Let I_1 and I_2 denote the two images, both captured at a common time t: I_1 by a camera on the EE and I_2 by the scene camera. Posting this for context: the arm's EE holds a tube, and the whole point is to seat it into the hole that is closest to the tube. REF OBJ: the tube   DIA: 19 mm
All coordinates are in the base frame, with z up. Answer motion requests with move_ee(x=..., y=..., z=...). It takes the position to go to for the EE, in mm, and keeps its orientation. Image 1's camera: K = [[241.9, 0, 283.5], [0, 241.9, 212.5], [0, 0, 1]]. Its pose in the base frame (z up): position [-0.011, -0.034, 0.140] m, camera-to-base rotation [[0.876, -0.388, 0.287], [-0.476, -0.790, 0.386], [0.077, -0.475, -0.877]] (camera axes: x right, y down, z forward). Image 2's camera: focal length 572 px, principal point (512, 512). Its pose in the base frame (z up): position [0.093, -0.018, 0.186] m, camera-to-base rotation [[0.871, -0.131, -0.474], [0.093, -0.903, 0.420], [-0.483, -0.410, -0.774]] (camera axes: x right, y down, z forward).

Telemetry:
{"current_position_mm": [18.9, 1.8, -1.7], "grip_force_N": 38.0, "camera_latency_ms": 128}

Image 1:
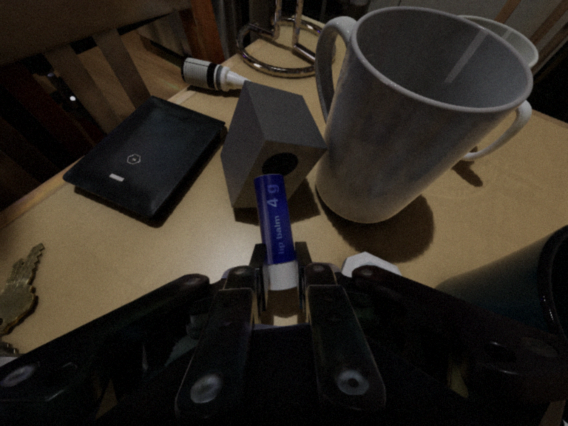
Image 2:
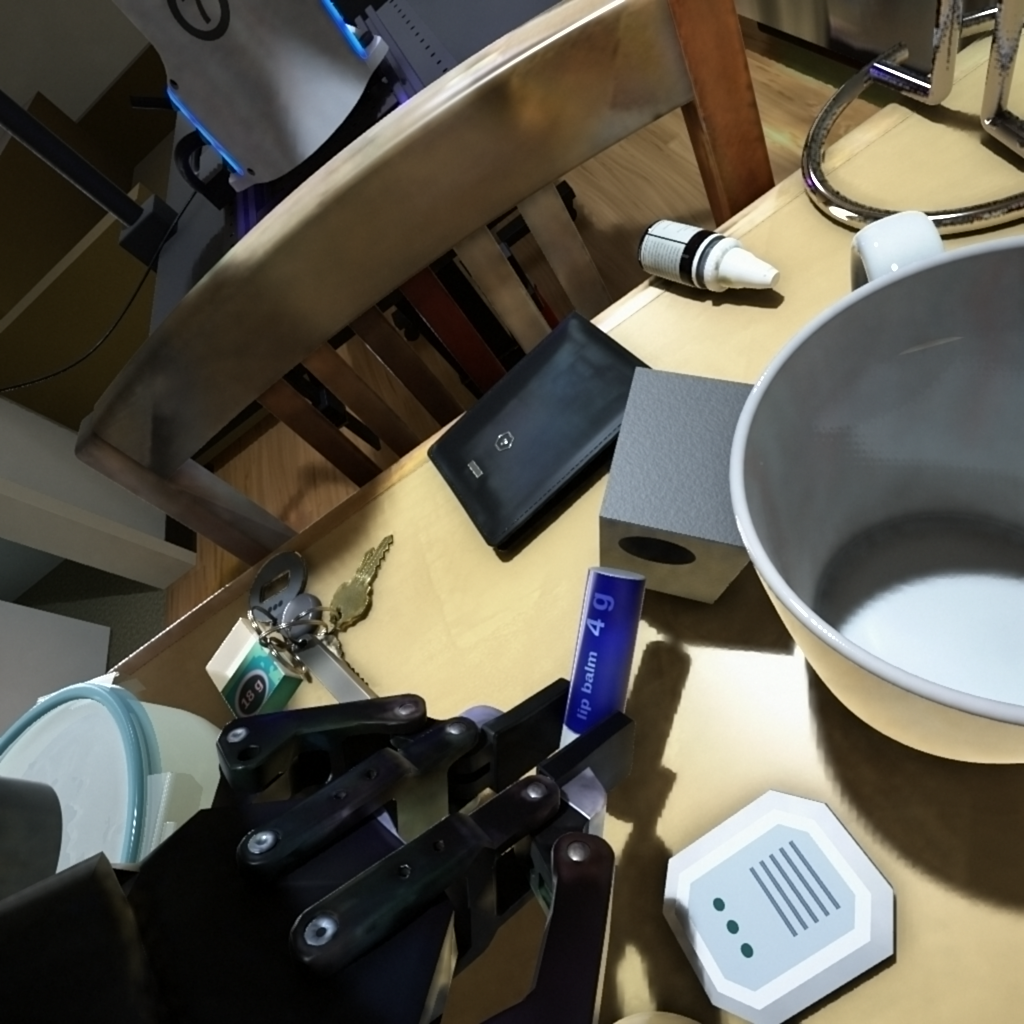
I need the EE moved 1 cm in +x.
move_ee(x=28.9, y=1.8, z=-1.7)

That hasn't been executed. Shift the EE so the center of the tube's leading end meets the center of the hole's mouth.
move_ee(x=31.1, y=8.6, z=-3.9)
